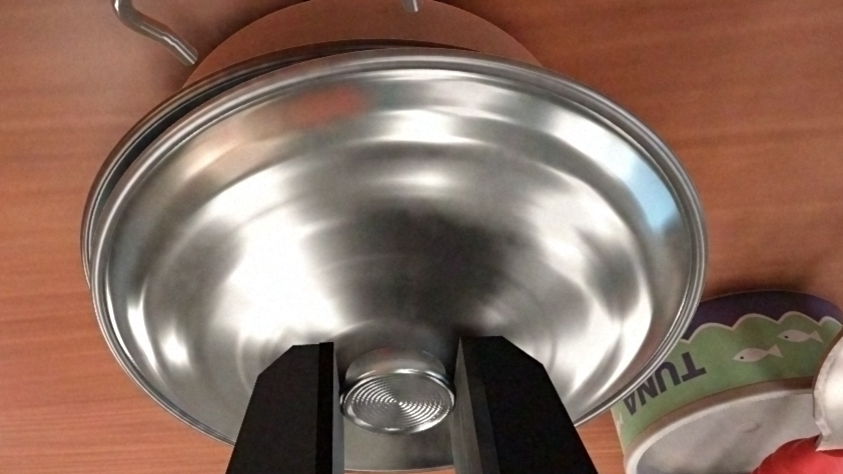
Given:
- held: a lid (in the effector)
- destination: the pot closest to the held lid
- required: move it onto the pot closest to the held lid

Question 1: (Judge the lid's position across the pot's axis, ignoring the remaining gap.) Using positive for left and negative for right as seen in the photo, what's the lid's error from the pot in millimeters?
-4 mm
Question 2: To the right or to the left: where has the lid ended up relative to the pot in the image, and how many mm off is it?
To the right, 4 mm
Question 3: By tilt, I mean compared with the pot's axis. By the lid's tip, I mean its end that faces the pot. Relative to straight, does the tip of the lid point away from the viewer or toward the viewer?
away
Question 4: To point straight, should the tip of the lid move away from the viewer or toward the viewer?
toward
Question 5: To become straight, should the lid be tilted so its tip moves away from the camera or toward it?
It should be tilted so its tip moves toward the camera.
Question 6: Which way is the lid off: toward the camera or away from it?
Toward the camera, 5 mm.
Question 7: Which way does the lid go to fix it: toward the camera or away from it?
Away from the camera, 5 mm.
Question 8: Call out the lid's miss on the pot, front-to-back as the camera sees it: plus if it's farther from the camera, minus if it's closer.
-5 mm
